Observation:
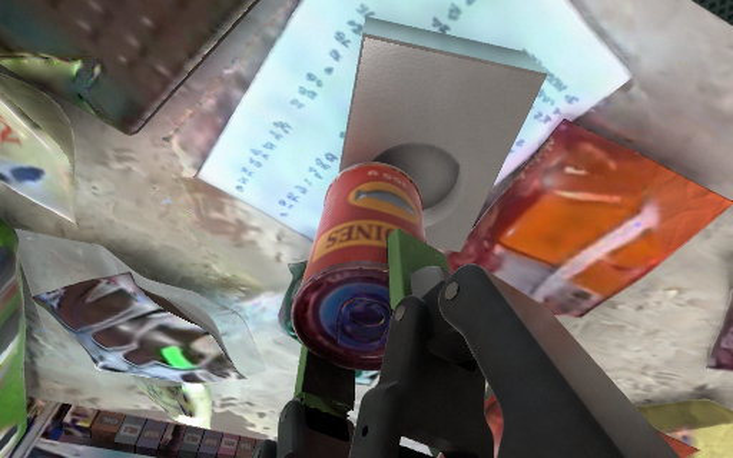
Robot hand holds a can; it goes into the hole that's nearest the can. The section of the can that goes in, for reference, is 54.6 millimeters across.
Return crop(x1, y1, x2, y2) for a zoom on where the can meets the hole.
crop(140, 50, 510, 420)
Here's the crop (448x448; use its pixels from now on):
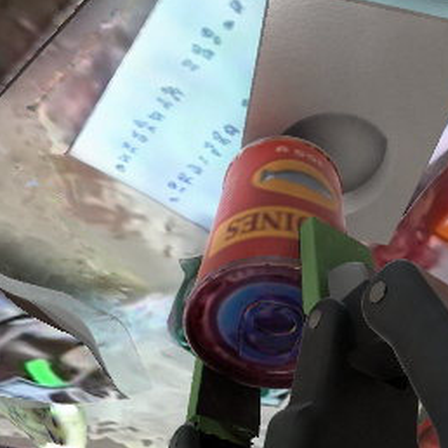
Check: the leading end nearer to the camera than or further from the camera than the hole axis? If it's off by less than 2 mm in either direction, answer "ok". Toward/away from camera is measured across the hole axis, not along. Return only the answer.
further
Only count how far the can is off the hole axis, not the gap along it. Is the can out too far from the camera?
Yes
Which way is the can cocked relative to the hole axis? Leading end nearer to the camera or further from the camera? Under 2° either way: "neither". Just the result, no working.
further
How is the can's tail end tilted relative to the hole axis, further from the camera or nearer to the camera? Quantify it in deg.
nearer, 7°
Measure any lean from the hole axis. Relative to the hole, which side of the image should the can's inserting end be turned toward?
Left
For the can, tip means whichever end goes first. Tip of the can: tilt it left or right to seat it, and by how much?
Left by 2°
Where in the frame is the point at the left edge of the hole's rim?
(267, 172)
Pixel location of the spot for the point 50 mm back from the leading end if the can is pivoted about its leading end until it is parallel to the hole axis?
(281, 271)
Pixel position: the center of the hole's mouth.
(329, 169)
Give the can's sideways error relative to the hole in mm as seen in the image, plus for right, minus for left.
-21.6 mm
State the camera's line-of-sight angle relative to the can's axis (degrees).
30°
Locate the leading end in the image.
(282, 191)
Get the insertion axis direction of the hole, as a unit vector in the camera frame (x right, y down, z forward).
[0.02, -0.64, 0.77]
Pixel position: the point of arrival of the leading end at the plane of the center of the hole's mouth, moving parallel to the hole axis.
(282, 186)
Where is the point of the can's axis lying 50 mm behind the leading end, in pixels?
(276, 259)
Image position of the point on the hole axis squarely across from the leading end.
(330, 173)
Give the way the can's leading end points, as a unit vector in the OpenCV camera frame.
[0.06, -0.54, 0.84]
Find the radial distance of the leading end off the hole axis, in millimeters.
23.1 mm
